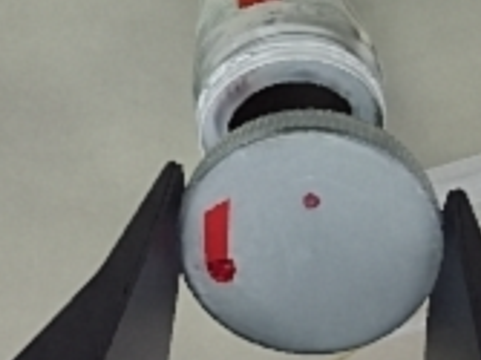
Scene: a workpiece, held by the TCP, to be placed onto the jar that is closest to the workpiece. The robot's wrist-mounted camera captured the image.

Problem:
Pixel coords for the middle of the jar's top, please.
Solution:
(292, 139)

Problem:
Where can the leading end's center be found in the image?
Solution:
(308, 229)

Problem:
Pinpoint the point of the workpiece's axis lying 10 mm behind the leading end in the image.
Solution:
(306, 255)

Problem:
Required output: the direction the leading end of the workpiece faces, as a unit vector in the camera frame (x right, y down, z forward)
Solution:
[0.09, -0.50, 0.86]

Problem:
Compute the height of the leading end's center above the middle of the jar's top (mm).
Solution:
29.1 mm

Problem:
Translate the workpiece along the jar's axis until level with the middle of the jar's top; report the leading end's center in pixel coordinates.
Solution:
(295, 139)

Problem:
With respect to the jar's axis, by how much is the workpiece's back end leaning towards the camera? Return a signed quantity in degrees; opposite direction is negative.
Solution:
18

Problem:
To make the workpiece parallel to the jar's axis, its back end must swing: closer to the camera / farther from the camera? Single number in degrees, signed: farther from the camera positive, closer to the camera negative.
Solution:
18

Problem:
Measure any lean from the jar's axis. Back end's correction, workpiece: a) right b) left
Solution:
a

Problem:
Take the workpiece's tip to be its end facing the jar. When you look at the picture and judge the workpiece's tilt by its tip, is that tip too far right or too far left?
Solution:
The tip is too far right.
